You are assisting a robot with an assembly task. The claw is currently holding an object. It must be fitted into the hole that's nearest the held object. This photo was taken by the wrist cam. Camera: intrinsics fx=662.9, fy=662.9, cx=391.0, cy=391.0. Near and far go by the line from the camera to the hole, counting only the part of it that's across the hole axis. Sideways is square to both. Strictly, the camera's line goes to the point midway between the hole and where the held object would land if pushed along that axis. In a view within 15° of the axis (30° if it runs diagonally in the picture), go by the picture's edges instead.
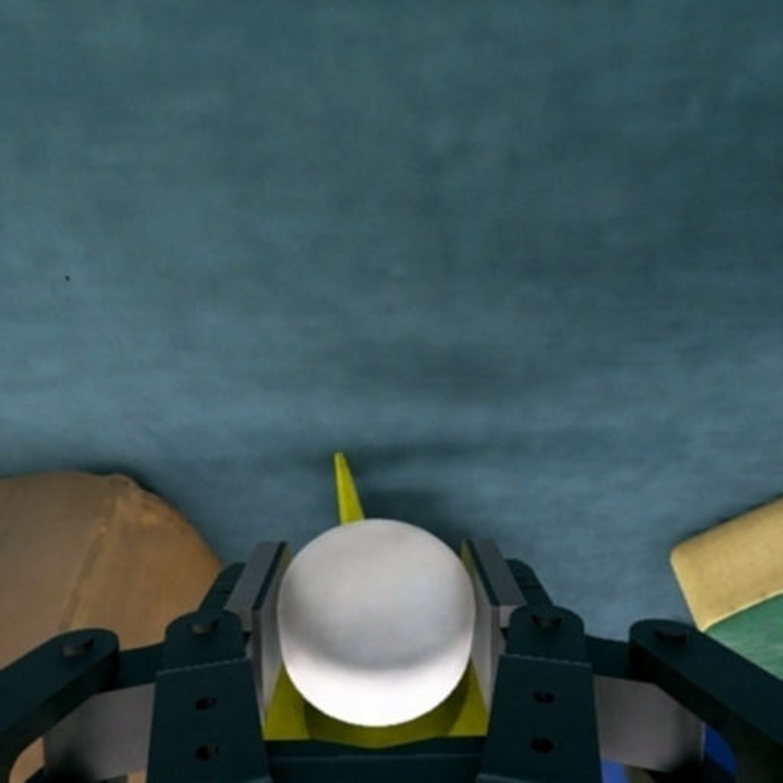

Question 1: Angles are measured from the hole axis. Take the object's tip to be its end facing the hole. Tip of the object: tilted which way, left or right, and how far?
14° to the left
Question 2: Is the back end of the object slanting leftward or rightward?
It slants rightward.
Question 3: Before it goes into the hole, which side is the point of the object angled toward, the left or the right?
It's angled toward the left.
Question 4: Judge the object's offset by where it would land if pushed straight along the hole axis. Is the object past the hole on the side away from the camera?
Yes
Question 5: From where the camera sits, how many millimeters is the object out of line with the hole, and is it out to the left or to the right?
3.6 mm, to the right
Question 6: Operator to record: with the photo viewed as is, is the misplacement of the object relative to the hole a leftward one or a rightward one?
Rightward
